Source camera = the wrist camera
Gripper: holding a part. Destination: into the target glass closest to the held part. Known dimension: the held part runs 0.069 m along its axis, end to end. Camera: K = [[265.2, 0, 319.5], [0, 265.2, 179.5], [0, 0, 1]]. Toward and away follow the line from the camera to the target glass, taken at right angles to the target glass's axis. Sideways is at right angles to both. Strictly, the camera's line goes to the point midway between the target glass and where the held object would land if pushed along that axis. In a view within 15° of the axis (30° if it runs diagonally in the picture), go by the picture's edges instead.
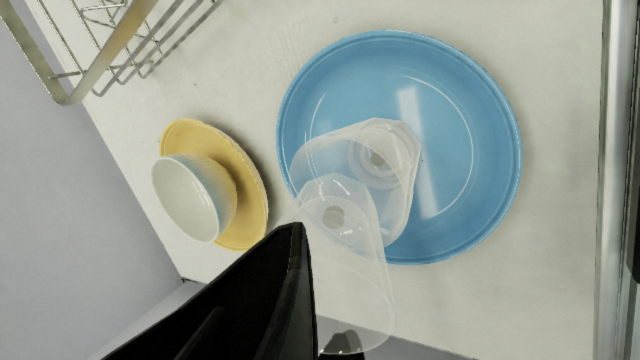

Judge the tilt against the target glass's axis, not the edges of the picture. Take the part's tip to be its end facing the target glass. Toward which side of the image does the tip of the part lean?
Left
